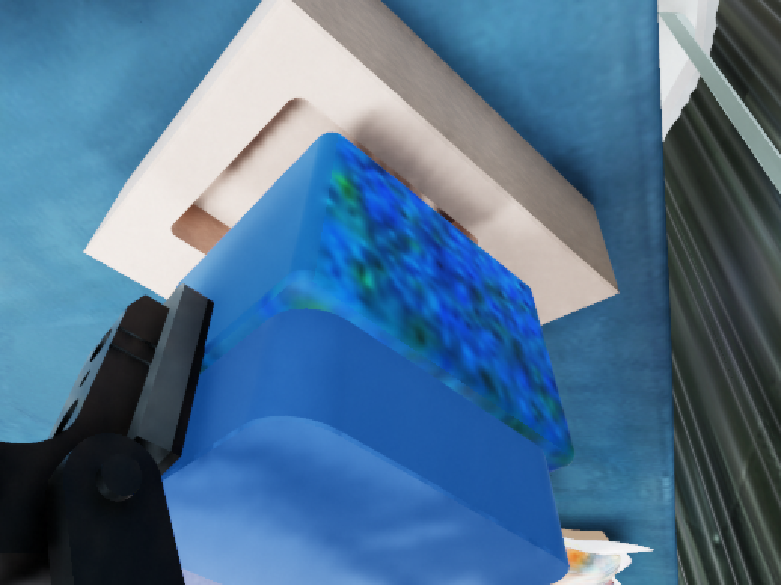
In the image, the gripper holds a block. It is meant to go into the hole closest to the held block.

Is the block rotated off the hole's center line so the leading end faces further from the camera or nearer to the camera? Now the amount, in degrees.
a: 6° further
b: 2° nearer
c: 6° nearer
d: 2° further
a
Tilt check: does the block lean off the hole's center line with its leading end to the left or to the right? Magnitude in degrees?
left, 2°
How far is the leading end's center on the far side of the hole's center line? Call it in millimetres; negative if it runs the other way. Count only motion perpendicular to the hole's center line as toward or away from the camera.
-6.1
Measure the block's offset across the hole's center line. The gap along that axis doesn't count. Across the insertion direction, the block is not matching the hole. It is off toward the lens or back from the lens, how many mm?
Toward the lens, 6.1 mm.
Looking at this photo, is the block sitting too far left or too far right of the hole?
It's sitting too far right.
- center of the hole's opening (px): [316, 236]
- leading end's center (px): [344, 290]
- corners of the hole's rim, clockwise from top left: [297, 91], [483, 243], [328, 331], [166, 230]
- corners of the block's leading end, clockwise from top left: [330, 124], [538, 292], [354, 398], [172, 289]
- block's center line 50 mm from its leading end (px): [324, 486]
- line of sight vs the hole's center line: 46°
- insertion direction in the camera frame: [0.16, -0.72, 0.68]
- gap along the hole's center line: 22.6 mm
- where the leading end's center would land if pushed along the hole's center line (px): [354, 228]
